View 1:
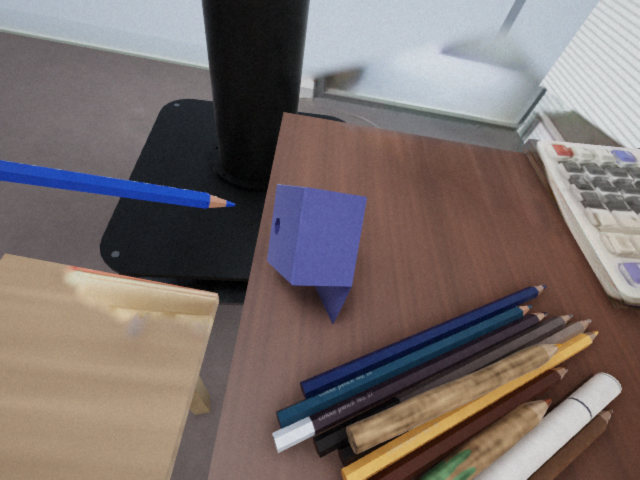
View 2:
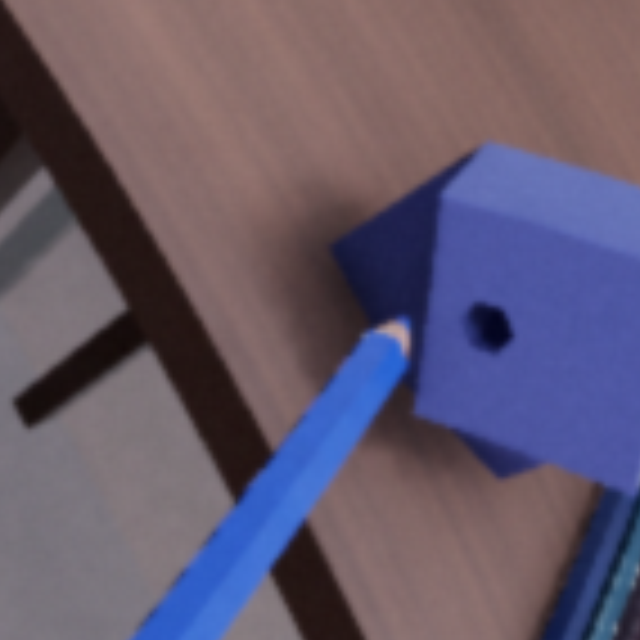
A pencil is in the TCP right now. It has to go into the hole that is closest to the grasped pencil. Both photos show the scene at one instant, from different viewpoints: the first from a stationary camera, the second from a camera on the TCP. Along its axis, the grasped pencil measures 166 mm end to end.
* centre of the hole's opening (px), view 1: [277, 226]
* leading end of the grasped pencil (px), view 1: [234, 204]
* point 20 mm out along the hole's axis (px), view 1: [231, 221]
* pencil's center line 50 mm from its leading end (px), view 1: [99, 184]
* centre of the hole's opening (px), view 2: [486, 328]
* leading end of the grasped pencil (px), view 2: [405, 321]
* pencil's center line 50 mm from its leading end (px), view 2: [279, 497]
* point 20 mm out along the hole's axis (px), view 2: [447, 385]
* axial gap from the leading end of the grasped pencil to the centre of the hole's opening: 18.3 mm
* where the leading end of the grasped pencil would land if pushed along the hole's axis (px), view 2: [444, 272]
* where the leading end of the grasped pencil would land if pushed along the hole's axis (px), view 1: [274, 209]
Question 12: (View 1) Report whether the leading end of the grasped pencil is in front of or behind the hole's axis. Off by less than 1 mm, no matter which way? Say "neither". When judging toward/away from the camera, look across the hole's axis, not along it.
behind
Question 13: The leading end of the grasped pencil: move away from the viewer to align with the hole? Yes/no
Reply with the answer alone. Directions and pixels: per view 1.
no
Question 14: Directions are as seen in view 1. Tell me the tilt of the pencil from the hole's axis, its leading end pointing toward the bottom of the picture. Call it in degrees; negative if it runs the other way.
1
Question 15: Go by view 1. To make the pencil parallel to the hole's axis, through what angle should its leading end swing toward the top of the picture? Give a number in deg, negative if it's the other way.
1
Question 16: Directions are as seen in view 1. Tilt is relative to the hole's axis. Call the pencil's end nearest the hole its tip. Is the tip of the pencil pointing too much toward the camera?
No
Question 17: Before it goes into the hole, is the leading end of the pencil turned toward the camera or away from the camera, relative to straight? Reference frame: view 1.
away
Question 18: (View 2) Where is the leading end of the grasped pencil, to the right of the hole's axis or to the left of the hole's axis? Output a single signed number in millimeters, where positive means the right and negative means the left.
-8.6
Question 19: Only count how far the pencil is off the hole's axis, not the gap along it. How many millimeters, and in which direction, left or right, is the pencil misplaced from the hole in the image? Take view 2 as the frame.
8.6 mm, left
